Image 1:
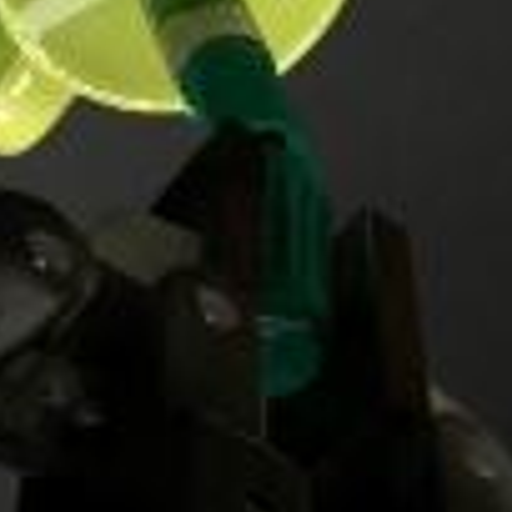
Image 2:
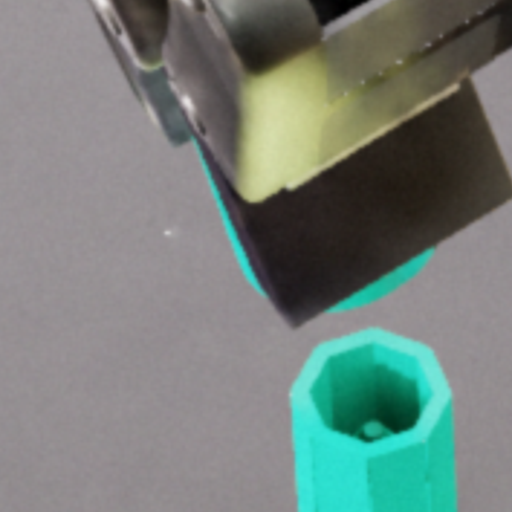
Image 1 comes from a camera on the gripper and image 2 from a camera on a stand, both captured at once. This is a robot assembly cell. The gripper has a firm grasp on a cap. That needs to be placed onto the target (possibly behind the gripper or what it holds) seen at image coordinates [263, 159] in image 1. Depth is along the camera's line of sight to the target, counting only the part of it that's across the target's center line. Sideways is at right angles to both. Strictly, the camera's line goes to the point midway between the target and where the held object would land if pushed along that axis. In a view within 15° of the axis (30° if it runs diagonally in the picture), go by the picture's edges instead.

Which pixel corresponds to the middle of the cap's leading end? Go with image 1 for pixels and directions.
(264, 200)
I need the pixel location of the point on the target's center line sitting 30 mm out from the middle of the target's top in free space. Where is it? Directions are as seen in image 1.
(308, 258)
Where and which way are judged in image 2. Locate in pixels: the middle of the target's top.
(371, 392)
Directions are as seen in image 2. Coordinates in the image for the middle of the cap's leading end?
(341, 227)
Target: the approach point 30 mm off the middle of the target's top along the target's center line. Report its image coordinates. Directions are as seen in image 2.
(358, 167)
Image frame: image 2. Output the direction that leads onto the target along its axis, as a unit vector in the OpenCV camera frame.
[0.05, 0.63, 0.78]
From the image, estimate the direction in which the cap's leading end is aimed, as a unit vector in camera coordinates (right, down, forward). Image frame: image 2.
[0.26, 0.61, 0.75]
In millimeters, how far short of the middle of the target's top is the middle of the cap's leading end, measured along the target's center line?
17.6 mm
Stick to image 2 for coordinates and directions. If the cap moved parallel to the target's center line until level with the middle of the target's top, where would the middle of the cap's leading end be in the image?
(349, 357)
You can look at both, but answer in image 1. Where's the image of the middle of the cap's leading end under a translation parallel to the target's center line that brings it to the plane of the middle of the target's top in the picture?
(241, 146)
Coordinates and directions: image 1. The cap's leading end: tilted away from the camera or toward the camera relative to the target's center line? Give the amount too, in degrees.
toward, 2°
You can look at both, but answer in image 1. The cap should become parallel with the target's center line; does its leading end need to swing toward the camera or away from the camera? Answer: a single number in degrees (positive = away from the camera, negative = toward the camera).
2
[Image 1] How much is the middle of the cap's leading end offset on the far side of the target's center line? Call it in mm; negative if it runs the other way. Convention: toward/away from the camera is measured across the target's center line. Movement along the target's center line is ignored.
-3.3
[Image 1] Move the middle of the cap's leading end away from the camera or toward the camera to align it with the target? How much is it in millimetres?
away, 3.3 mm
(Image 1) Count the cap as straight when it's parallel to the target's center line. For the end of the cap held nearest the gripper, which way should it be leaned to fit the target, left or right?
right
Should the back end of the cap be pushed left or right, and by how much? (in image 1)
Right, 12°
